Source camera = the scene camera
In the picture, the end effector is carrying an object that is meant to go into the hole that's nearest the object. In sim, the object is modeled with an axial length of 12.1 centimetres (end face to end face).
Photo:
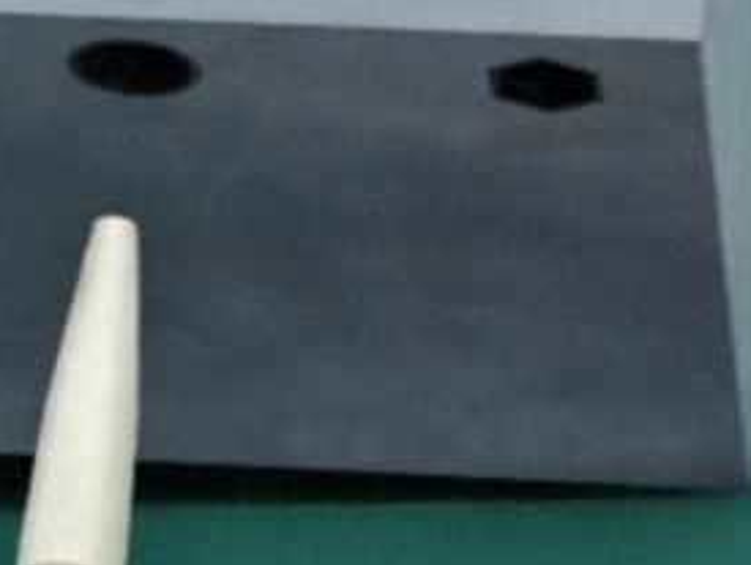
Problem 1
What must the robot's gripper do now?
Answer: Move the object 2.0 mm towards the camera. Then guide it straight in.
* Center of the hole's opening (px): [134, 68]
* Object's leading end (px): [115, 225]
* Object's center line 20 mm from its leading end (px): [78, 514]
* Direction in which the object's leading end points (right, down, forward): [0.10, -0.90, 0.42]
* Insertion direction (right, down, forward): [0.09, -0.90, 0.42]
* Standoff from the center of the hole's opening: 10.3 mm
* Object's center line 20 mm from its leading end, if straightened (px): [79, 514]
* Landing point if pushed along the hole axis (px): [133, 81]
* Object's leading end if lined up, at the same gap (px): [116, 212]
